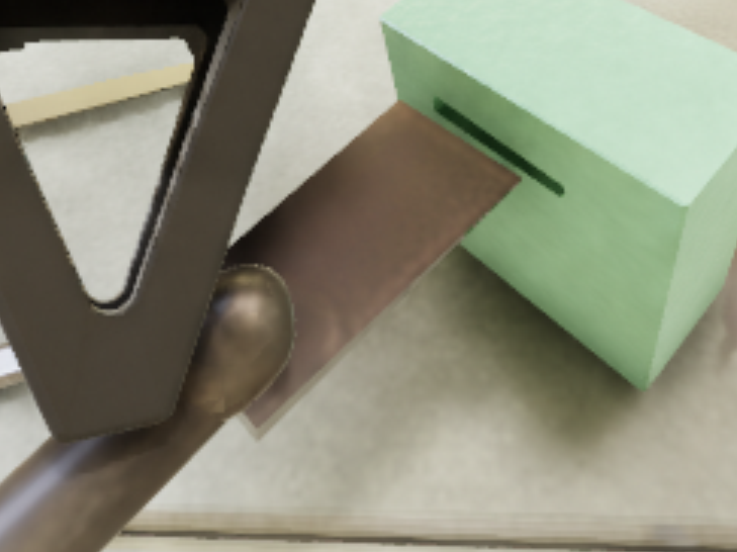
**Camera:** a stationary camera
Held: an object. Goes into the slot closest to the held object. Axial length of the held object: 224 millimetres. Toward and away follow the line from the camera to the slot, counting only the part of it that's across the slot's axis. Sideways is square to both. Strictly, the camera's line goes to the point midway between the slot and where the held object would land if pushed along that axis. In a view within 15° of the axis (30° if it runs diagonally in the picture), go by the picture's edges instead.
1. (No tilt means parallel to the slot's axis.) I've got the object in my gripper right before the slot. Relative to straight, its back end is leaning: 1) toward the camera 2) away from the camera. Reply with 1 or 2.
1
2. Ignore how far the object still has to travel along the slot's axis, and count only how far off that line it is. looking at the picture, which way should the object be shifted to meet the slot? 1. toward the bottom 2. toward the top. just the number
1
